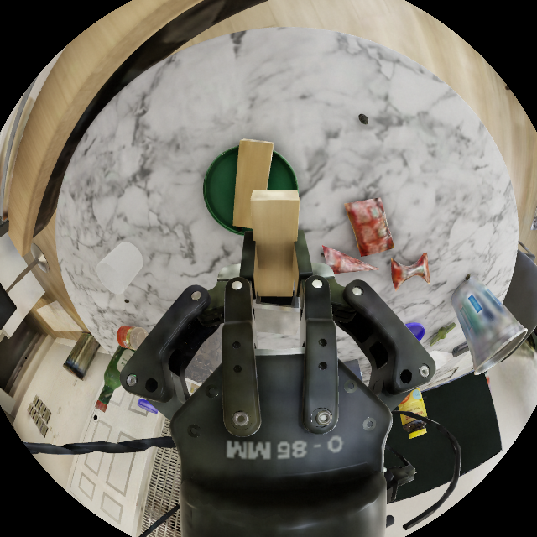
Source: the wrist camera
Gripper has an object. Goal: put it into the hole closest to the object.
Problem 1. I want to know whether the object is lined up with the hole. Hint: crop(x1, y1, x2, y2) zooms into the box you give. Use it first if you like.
crop(210, 180, 400, 370)
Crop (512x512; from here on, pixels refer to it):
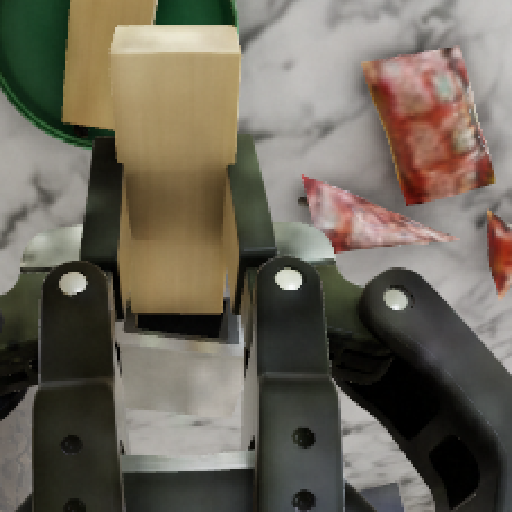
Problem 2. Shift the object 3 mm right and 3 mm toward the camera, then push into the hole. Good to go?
Not yet. Swing the object's back end 6° right and 8° away from the camera, pivoting on its leading end. Roll it 2° clockwise, as seen from its back end. Then make that move, and guide it straight in.
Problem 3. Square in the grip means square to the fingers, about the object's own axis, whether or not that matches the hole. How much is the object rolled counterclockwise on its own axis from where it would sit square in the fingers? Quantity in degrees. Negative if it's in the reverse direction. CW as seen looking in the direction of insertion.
-2
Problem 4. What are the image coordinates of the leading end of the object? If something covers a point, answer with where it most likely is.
(176, 294)
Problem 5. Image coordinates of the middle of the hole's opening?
(182, 314)
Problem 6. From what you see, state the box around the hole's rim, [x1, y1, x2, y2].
[134, 291, 228, 339]
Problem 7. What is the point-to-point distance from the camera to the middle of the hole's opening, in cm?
15.9 cm
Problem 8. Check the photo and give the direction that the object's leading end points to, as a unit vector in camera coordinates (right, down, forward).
[0.03, 0.73, 0.69]
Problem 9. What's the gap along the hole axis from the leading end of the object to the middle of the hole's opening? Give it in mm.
5 mm
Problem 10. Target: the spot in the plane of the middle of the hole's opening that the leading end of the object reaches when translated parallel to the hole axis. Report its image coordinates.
(174, 306)
